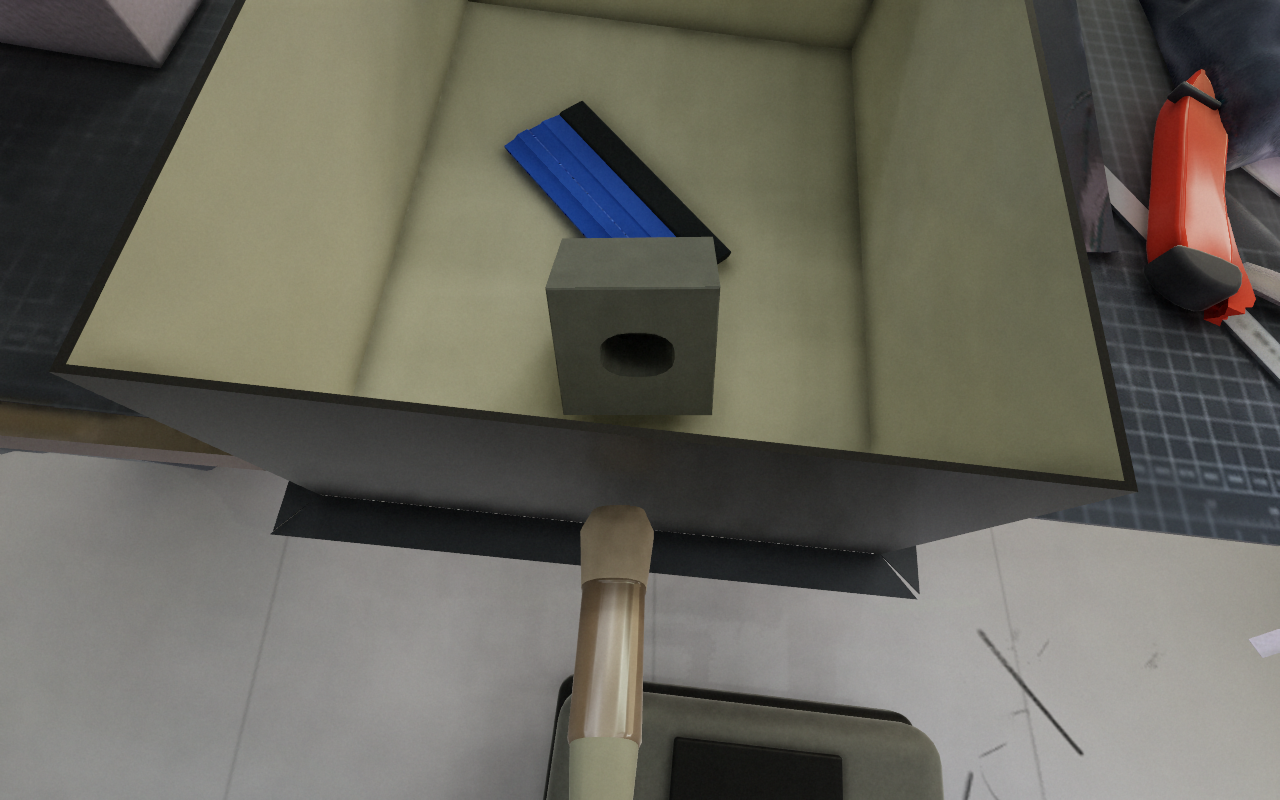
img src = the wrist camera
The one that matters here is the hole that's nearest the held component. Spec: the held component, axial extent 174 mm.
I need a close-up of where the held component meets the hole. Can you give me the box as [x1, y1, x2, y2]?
[340, 200, 870, 730]
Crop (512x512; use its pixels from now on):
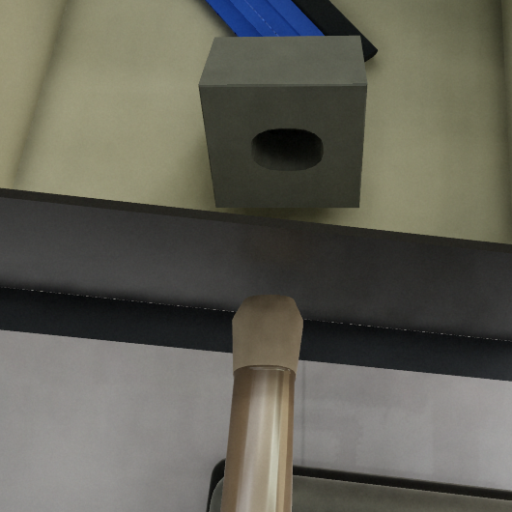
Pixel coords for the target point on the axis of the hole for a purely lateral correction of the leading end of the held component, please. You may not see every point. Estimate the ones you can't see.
x=277, y=284
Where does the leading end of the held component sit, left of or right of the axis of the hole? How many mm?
Left, 2 mm
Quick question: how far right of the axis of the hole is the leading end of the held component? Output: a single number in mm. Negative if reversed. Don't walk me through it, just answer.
-2
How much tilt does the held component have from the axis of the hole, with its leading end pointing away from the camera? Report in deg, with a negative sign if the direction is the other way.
1
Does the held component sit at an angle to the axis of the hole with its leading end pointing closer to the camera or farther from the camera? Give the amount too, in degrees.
Farther, 1 deg
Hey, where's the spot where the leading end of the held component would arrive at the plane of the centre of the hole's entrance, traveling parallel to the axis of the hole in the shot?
x=280, y=167
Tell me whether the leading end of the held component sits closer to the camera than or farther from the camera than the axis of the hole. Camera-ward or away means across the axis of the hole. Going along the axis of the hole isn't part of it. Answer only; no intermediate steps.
Farther
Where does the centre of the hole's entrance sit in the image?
x=286, y=150
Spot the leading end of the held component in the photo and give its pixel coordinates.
x=269, y=302
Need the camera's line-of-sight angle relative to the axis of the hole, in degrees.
35 deg
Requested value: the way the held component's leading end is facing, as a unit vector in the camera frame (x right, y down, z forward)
[0.02, -0.62, 0.79]
